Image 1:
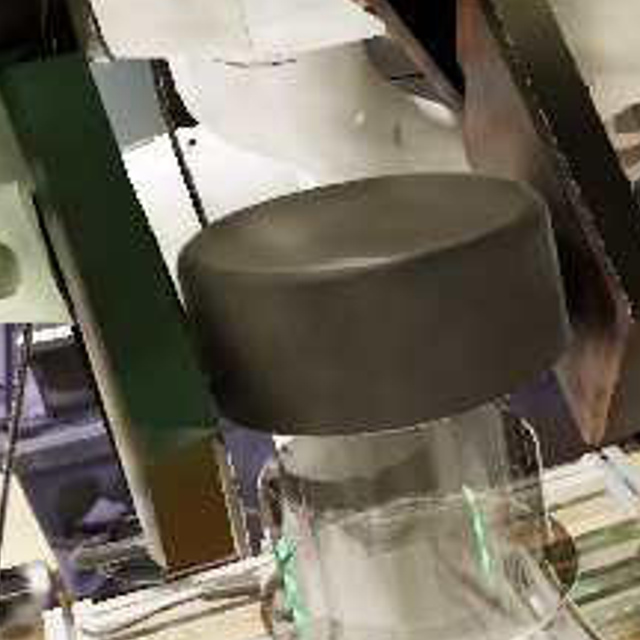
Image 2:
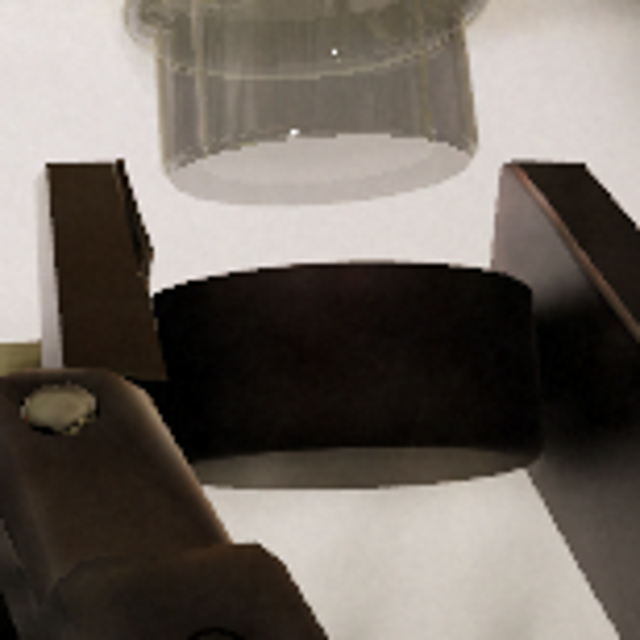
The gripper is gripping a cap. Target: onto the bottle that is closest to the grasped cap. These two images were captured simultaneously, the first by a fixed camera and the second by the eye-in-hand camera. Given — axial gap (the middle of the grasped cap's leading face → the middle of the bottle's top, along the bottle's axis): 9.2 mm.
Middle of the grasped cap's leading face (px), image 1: (395, 362)
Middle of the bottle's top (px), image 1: (396, 448)
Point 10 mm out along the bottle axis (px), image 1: (373, 345)
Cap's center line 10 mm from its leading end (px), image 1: (370, 250)
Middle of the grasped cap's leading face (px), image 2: (332, 301)
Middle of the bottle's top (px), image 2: (317, 175)
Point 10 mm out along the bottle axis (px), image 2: (328, 304)
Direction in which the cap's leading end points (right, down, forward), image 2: [-0.01, -0.93, 0.36]
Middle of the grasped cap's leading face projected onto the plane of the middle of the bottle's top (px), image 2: (323, 184)
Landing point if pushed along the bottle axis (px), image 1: (415, 457)
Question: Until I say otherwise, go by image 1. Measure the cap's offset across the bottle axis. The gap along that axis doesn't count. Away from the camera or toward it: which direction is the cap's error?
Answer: Toward the camera.
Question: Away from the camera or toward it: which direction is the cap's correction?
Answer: Away from the camera.
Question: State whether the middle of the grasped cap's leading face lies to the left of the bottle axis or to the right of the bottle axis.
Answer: Right
